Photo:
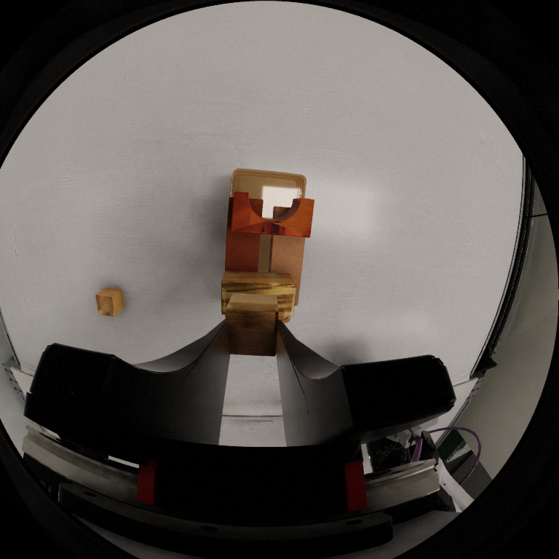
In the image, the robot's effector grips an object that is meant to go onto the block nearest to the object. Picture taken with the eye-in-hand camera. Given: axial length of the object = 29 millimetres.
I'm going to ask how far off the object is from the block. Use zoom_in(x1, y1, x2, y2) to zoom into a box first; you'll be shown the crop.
zoom_in(180, 230, 320, 370)
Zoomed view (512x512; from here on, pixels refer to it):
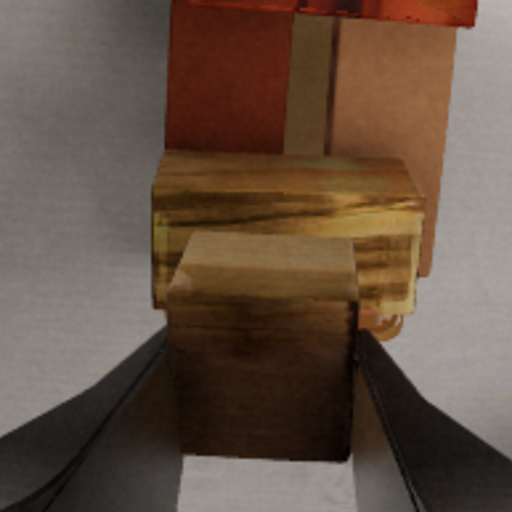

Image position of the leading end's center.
[270, 308]

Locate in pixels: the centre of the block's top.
[287, 255]

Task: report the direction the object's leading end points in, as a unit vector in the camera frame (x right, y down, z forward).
[-0.05, -0.26, 0.96]

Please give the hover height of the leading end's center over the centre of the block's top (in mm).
30.2

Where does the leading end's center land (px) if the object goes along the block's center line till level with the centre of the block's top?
[266, 246]

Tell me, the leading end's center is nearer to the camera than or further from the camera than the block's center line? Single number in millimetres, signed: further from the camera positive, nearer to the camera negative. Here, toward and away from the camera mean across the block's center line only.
-2.7

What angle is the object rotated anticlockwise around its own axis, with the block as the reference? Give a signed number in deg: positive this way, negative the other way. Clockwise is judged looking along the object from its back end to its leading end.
0

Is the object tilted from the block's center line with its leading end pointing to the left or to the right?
Right

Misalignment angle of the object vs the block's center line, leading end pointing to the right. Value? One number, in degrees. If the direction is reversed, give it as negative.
5

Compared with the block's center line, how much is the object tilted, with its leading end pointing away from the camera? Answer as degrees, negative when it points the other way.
3

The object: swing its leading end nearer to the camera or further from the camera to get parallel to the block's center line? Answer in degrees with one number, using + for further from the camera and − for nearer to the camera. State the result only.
-3
